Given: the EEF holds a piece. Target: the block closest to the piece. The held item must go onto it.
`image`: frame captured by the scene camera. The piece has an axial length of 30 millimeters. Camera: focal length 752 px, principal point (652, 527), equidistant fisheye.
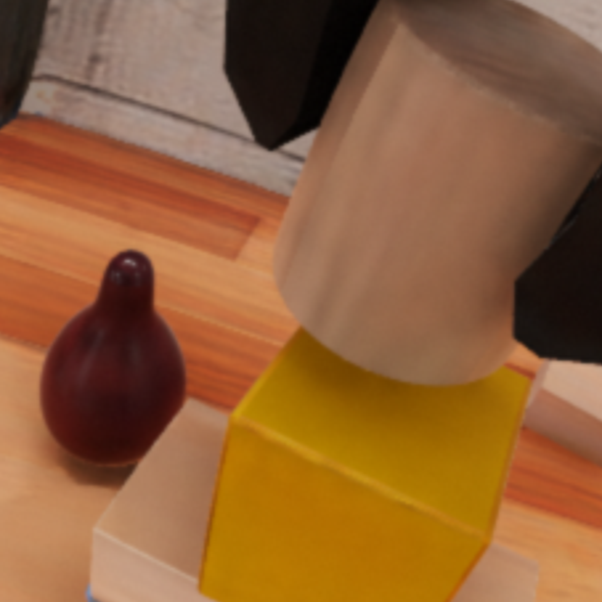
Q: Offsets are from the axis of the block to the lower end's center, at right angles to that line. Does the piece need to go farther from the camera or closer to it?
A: Closer to the camera, by 7.6 mm.
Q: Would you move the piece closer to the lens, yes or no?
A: Yes
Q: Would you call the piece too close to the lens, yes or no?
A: No
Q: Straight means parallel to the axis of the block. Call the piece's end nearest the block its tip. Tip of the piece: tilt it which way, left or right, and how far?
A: 2° to the right
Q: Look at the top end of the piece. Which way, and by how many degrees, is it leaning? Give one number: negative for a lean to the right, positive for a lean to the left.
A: -2°
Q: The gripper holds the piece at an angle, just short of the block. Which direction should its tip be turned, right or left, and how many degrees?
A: Right, 2 degrees
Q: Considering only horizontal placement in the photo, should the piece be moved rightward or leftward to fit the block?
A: It should be moved rightward.
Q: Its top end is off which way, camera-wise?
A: Toward the camera.
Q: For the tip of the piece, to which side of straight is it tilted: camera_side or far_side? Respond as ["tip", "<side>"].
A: ["tip", "far_side"]
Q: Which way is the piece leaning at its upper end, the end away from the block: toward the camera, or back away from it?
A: Toward the camera
